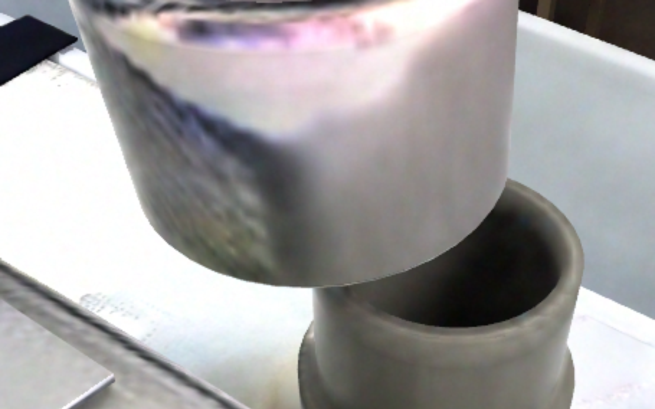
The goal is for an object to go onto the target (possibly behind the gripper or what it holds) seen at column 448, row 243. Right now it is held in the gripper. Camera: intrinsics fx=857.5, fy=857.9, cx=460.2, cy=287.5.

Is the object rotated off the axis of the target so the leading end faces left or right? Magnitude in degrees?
right, 4 degrees
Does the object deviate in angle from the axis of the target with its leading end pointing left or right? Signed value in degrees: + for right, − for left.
4
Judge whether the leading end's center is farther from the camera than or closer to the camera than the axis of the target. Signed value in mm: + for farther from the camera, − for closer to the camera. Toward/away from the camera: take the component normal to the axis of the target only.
-3.4
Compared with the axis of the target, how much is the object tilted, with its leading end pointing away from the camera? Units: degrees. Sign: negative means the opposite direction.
3
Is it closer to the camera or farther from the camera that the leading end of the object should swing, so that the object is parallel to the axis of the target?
closer
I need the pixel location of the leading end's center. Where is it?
(326, 158)
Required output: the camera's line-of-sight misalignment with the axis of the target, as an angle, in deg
50 degrees
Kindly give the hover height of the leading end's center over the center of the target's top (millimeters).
21.3 mm
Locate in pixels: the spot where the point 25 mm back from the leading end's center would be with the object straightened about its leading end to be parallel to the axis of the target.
(321, 23)
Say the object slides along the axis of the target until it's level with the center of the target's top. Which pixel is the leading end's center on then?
(329, 251)
